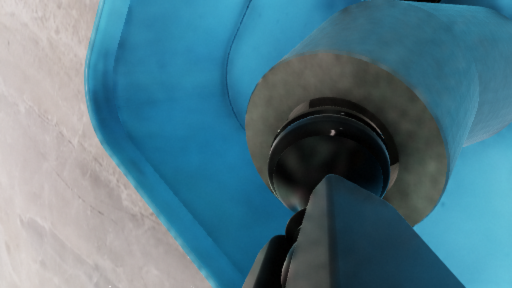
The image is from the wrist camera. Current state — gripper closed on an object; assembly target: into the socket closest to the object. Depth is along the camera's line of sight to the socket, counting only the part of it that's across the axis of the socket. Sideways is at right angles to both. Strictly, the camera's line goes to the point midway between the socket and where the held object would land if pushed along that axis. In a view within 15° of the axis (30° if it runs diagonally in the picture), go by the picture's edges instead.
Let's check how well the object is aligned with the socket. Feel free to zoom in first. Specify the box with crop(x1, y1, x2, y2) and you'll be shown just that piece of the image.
crop(230, 10, 470, 250)
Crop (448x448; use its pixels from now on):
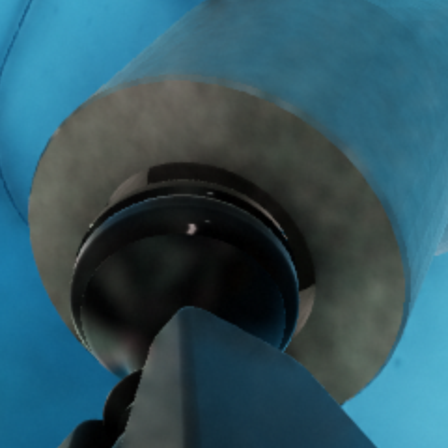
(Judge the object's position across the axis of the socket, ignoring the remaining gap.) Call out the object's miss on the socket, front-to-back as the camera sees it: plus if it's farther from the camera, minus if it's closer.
-1.2 mm
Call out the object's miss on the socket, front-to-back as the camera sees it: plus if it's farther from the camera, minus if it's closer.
-1.2 mm
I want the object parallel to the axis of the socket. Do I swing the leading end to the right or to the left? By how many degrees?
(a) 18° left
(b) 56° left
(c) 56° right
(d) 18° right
d
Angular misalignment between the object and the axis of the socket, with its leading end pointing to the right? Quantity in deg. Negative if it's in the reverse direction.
-18
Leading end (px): (184, 270)
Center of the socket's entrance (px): (201, 266)
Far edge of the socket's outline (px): (151, 335)
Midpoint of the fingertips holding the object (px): (182, 411)
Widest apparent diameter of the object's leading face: 219 px
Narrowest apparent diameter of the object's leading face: 179 px
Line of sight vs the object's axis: 34°
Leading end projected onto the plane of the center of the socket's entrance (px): (198, 251)
